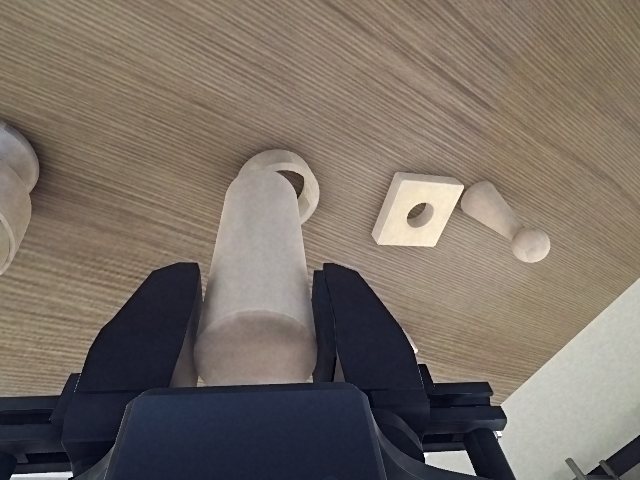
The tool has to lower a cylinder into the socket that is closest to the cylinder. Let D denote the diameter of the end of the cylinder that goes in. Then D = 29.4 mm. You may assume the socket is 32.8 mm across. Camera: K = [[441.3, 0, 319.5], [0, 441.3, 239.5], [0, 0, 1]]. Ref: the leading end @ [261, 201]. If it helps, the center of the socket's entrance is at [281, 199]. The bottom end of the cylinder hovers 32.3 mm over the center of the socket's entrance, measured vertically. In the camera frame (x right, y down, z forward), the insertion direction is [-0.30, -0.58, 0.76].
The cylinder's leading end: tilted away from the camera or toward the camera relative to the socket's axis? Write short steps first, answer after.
Leading end at [261, 201]
50 mm back along its center line: [259, 267]
If it were straight, that would be at [291, 280]
The difference has a component of 21.3 px toward the camera
At about 2.32 px/mm, that's 21.3 / 2.32 = 9.2 mm
Its rear end leans asin(9.2 / 50) = 11° that way, so its leading end points away from the camera
Answer: away
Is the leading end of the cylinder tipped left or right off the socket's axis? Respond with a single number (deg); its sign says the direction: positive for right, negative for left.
9
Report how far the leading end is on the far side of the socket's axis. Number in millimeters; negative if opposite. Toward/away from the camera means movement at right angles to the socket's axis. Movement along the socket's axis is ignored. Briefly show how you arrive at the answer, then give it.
Leading end at [261, 201], socket at [281, 199]
Gap along the axis ≈ 32.3 mm
Pushed straight in, it lands at [248, 166]
Its miss has a component of 43.2 px toward the camera
Scale that way ≈ 1.79 px/mm
Offset = 43.2 / 1.79 = 24.1 mm
Answer: -24.1
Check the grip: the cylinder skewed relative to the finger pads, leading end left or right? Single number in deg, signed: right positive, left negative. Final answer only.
0
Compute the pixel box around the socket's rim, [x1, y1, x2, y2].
[248, 170, 312, 226]
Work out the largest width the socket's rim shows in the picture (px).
65 px
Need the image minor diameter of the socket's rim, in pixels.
54 px
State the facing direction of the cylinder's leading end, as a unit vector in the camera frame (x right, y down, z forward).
[-0.10, -0.49, 0.87]
